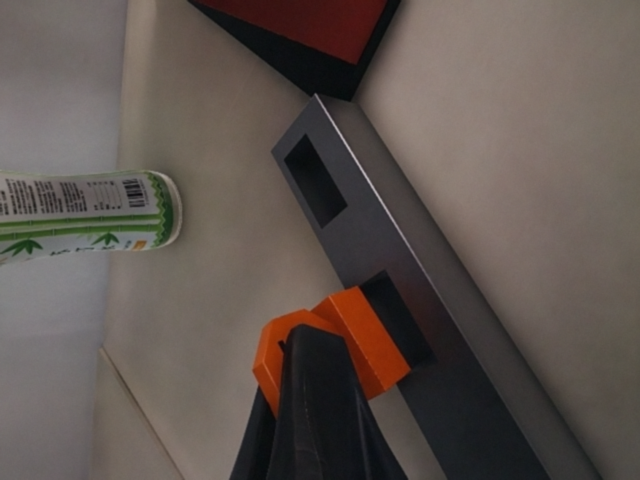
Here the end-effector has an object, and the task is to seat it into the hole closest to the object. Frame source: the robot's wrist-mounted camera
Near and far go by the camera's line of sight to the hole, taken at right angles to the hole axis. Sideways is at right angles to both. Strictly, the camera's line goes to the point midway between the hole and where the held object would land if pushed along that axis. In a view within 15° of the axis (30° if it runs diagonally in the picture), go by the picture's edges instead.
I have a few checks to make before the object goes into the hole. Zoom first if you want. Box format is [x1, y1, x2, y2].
[220, 160, 540, 480]
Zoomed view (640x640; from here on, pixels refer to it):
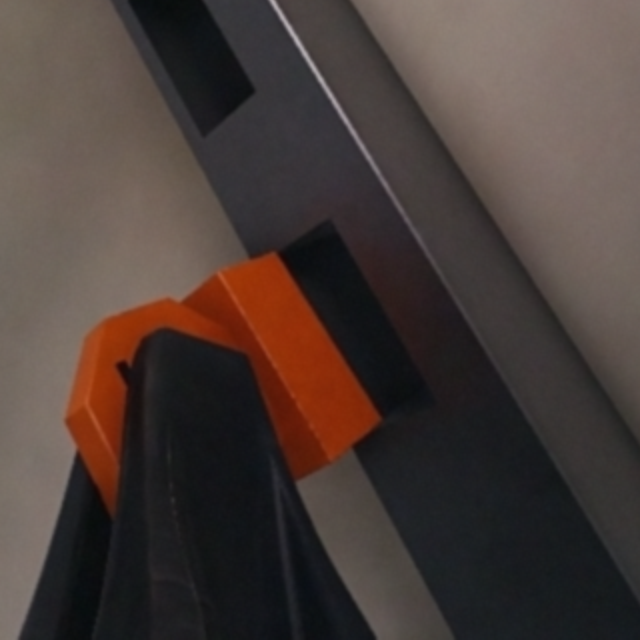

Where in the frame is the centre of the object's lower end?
[298, 351]

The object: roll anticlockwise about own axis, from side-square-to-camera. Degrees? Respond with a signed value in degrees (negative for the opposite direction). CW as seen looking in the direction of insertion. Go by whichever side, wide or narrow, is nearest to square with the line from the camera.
4

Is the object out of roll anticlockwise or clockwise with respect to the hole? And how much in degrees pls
4° anticlockwise

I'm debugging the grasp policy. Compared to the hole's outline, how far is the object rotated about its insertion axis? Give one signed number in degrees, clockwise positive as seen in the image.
-4°

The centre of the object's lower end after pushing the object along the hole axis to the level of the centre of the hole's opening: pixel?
[304, 348]

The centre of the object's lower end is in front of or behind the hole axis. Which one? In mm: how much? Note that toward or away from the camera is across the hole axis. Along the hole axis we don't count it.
13.0 mm behind

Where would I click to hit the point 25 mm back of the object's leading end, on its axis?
[230, 389]

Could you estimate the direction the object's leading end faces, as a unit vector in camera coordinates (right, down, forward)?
[0.62, -0.08, 0.78]

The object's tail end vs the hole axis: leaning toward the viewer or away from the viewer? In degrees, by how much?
4° toward

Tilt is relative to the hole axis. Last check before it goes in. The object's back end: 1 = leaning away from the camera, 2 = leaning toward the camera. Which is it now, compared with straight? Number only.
2

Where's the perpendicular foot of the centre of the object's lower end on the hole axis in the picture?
[341, 328]

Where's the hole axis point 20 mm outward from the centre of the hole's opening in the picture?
[292, 356]

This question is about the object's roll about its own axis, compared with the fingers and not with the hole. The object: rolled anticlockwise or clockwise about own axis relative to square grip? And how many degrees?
3° anticlockwise

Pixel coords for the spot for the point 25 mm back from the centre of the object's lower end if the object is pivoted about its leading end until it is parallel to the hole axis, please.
[224, 392]

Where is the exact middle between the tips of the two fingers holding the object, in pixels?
[173, 366]

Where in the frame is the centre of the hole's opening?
[347, 325]

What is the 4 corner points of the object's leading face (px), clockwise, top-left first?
[224, 292], [276, 251], [383, 420], [321, 453]

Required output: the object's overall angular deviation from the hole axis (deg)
4

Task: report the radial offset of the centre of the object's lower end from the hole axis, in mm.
13.0
